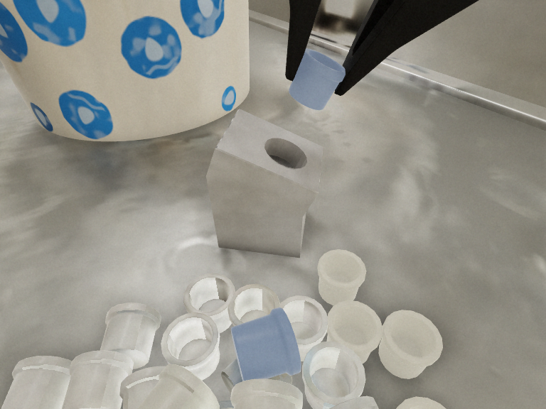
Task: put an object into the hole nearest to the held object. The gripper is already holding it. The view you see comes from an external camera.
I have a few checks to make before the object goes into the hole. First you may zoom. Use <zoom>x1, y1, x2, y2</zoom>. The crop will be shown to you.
<zoom>200, 30, 370, 200</zoom>
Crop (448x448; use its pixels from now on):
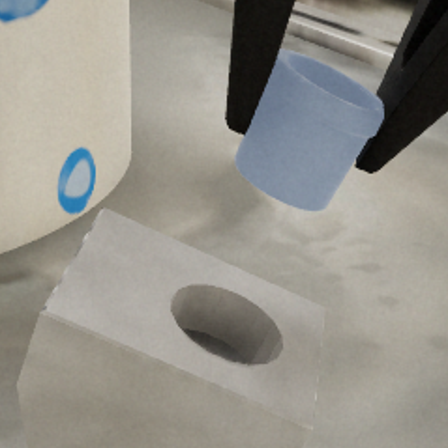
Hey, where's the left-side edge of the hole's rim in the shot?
(172, 295)
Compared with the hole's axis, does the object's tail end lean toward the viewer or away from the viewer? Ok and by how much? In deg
5.0 degrees away
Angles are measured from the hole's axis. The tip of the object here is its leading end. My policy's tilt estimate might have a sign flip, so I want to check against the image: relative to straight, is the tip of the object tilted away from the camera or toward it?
The tip is tilted toward the camera.
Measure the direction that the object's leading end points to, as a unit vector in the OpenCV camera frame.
[-0.41, 0.71, 0.58]
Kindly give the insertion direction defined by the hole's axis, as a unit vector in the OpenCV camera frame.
[-0.37, 0.66, 0.65]
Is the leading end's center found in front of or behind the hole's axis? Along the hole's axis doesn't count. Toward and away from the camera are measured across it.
behind
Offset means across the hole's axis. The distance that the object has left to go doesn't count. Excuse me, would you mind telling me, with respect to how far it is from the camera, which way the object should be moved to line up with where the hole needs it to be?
Nearer the camera
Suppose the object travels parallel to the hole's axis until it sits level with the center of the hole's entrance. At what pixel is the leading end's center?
(226, 292)
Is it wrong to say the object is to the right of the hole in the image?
Yes
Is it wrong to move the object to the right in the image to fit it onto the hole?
No
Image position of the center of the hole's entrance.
(227, 323)
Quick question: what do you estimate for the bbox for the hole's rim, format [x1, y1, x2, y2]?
[170, 284, 283, 365]
